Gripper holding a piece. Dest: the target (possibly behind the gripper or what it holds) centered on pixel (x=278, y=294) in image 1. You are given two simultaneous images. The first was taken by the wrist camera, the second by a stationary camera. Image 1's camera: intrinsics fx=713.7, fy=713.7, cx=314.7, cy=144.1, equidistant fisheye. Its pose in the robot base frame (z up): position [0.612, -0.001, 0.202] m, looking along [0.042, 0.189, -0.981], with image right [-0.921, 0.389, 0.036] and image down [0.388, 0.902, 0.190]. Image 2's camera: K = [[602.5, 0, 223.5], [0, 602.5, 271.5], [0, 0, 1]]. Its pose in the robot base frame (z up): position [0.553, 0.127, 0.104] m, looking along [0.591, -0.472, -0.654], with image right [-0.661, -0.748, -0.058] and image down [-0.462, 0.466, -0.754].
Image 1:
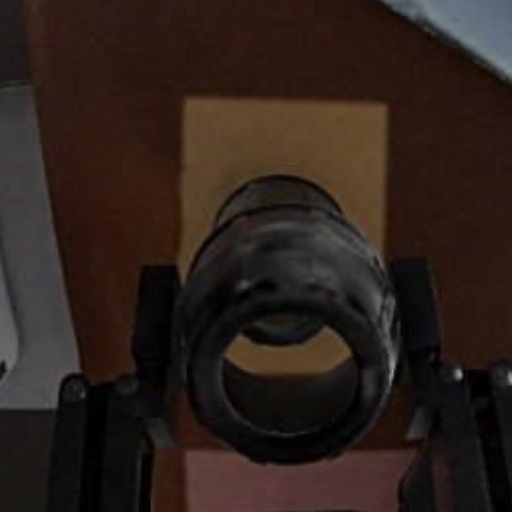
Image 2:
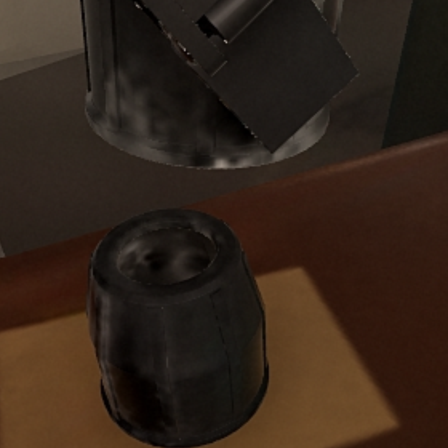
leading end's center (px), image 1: (286, 301)
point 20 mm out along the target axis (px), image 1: (277, 324)
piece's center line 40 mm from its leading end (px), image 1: (288, 368)
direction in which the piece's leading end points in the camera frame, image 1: [-0.04, -0.08, 1.00]
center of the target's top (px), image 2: (165, 248)
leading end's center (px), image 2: (208, 109)
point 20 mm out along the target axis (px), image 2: (154, 173)
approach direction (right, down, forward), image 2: [0.06, 0.75, 0.65]
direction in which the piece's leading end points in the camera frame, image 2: [-0.05, 0.77, 0.63]
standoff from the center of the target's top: 32.7 mm
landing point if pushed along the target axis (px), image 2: (218, 241)
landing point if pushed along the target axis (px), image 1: (287, 253)
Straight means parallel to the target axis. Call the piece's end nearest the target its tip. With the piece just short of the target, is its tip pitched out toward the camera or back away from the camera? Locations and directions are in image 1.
Back away from the camera
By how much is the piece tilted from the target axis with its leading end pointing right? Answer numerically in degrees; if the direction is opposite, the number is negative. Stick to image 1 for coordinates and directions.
0
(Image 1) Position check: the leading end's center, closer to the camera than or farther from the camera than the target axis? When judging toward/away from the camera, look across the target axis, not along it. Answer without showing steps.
closer
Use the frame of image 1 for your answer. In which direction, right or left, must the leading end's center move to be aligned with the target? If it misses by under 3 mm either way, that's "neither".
neither
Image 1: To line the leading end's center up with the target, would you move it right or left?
left
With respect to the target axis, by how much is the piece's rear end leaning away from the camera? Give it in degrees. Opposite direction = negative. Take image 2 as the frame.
+1
